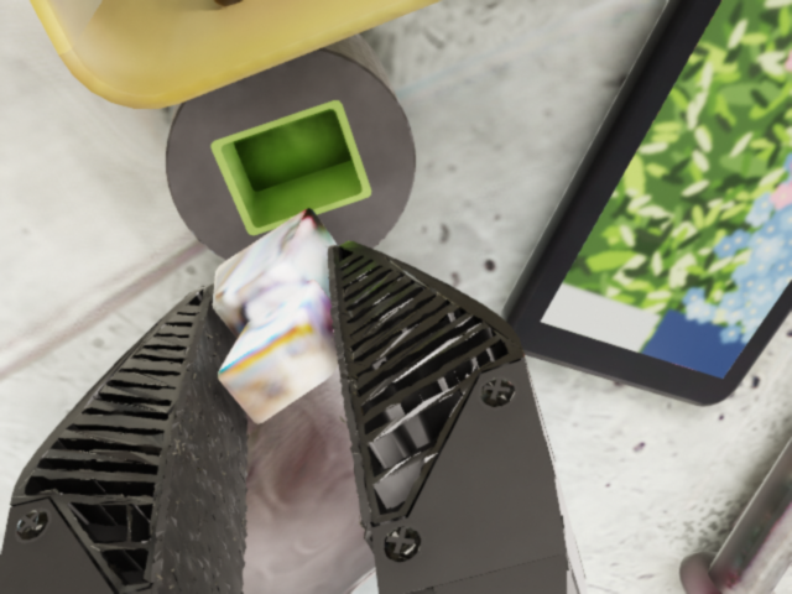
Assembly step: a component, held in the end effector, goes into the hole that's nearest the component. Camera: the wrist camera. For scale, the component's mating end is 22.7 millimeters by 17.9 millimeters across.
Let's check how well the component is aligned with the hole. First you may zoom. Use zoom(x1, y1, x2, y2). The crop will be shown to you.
zoom(110, 60, 530, 480)
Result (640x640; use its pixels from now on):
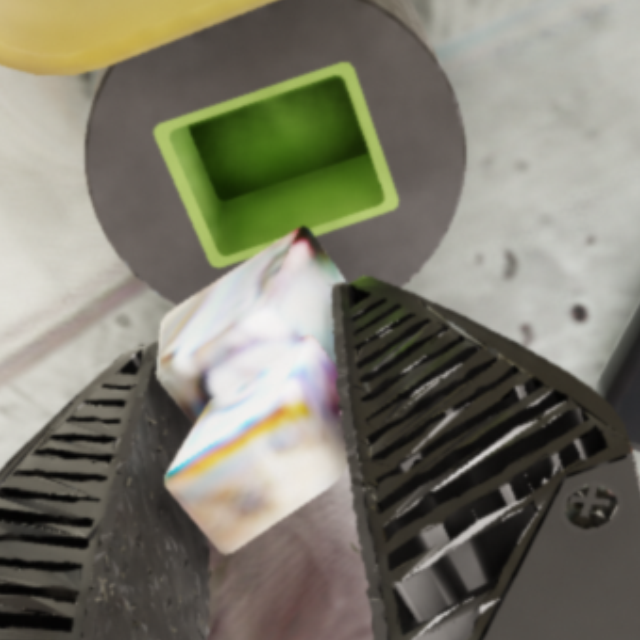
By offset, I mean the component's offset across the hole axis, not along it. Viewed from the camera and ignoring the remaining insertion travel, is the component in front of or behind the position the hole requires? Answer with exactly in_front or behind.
behind
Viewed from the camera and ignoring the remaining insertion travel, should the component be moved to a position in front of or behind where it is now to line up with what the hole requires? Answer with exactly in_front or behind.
in_front
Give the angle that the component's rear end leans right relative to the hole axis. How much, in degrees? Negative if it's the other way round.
+1.4
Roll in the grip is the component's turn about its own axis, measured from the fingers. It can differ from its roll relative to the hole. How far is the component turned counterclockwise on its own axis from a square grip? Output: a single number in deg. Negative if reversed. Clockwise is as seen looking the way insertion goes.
+13.6
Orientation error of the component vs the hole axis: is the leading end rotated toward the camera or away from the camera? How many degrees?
away, 7.2°
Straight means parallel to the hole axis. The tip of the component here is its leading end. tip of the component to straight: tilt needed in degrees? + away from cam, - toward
-7.2°
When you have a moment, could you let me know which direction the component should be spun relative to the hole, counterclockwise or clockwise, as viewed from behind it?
Clockwise
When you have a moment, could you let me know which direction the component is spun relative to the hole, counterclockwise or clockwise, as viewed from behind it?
Counterclockwise
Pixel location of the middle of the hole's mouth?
[279, 168]
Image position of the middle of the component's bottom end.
[271, 321]
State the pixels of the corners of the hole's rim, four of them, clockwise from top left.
[166, 132], [341, 72], [387, 202], [220, 258]
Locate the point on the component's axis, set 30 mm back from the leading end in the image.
[286, 419]
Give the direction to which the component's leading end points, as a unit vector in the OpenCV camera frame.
[-0.16, -0.38, 0.91]
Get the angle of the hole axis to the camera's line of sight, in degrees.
22.0°
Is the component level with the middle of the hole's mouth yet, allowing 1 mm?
no
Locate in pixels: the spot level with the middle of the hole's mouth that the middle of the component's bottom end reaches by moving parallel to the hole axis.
[265, 249]
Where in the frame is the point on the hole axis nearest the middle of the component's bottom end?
[287, 234]
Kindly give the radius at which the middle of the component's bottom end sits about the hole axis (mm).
12.6 mm
